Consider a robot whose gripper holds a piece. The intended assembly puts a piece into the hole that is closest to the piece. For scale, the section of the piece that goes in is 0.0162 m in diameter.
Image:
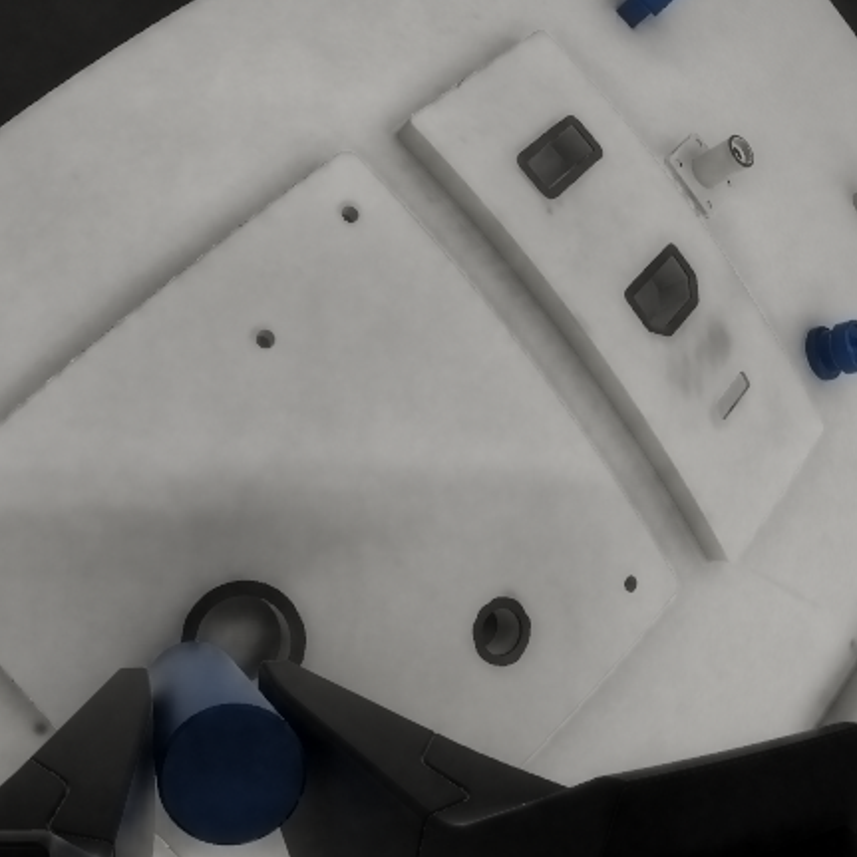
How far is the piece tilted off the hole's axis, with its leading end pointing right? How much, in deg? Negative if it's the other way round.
1.0
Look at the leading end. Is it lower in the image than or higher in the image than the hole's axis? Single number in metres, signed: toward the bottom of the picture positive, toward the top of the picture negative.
0.007
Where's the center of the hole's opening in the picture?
(244, 644)
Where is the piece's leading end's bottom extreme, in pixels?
(192, 734)
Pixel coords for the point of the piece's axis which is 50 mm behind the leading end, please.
(238, 777)
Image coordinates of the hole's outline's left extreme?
(194, 645)
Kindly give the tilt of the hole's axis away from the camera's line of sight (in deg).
13.0°
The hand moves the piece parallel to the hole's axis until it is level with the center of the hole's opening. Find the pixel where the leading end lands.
(191, 686)
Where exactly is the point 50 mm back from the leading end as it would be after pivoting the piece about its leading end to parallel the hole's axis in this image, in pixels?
(246, 776)
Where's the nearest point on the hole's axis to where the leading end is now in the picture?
(245, 645)
